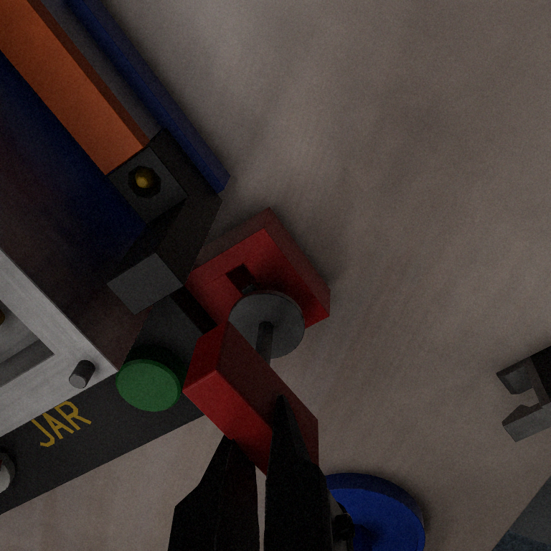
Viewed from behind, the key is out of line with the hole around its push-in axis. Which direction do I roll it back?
Clockwise

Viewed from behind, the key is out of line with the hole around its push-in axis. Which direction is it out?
Counterclockwise

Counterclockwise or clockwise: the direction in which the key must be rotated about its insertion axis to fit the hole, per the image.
clockwise

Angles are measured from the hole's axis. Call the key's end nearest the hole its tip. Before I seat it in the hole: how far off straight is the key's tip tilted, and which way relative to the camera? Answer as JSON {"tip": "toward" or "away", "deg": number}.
{"tip": "away", "deg": 3}

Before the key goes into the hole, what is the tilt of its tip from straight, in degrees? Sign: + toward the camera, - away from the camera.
-3°

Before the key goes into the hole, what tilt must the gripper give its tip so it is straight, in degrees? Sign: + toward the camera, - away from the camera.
+3°

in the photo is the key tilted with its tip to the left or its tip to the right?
left

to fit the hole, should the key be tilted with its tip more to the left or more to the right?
right

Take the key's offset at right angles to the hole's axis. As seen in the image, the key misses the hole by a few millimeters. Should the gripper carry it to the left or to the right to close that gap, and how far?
To the left, 4.8 mm

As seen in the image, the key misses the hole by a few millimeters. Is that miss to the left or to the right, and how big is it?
To the right, 4.8 mm

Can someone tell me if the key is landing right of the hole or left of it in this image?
It's landing right of it.

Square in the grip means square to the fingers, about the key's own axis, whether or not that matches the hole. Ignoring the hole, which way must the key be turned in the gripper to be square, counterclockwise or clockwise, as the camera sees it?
It must be turned clockwise in the gripper.

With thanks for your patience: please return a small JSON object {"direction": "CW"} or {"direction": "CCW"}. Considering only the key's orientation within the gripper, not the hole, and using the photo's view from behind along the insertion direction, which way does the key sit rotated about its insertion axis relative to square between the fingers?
{"direction": "CCW"}

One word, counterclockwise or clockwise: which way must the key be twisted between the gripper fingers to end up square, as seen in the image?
clockwise
